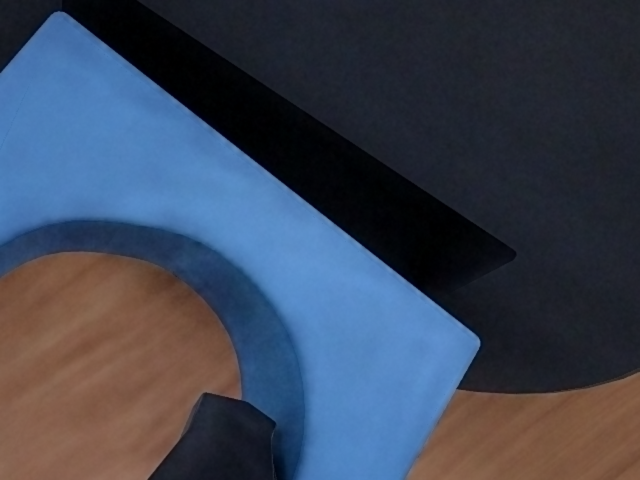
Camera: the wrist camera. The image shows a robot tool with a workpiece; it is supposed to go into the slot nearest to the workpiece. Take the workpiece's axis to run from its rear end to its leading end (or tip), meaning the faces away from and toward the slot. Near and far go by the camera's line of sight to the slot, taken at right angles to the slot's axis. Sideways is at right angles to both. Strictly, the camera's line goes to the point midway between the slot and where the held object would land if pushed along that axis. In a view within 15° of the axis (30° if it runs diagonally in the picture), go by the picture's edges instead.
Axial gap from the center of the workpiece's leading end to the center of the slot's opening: 6.1 mm

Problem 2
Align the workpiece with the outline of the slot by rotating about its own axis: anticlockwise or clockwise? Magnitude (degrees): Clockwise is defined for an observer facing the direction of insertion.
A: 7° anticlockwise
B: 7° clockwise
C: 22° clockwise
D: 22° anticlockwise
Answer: A

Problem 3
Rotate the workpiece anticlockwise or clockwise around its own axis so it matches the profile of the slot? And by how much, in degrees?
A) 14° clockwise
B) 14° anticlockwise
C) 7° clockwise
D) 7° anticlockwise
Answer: D
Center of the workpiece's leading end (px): (251, 205)
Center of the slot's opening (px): (263, 165)
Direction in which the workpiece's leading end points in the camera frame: [0.54, -0.78, 0.32]

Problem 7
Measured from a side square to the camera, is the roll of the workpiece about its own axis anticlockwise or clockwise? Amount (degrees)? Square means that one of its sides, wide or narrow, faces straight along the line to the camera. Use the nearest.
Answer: 4° clockwise
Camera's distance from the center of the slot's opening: 9.9 cm

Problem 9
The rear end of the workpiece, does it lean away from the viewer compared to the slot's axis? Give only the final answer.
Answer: Yes

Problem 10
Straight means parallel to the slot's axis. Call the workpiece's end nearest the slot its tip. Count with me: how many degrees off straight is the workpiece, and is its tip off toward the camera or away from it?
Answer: 10 degrees, toward the camera.
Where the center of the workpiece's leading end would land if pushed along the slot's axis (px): (273, 172)
